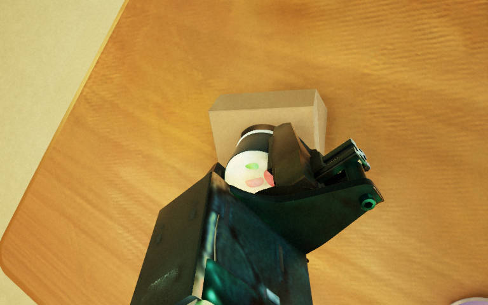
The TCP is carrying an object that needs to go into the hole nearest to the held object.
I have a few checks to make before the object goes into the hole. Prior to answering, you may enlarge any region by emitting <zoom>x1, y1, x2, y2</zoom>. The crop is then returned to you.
<zoom>170, 50, 310, 190</zoom>
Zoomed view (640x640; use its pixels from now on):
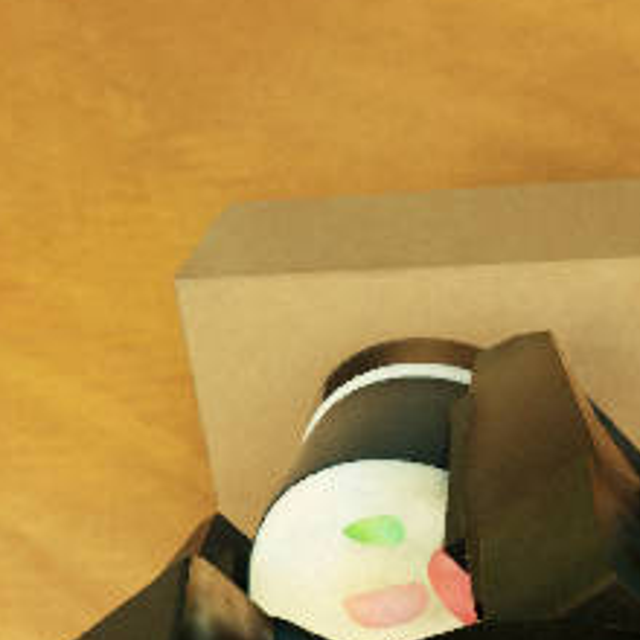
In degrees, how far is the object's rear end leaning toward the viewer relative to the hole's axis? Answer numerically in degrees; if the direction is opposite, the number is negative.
+5
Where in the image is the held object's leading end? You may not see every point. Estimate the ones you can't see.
[440, 491]
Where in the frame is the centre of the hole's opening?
[448, 471]
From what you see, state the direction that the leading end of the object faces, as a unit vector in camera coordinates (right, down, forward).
[0.17, -0.42, 0.89]
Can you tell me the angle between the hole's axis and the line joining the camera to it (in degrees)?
31°
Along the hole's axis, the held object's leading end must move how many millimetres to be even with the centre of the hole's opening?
4.3 mm
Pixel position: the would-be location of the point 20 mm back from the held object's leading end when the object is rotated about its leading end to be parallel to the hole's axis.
[409, 587]
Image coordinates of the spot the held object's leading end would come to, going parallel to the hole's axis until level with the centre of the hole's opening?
[447, 473]
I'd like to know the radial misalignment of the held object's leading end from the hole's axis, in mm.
0.3 mm
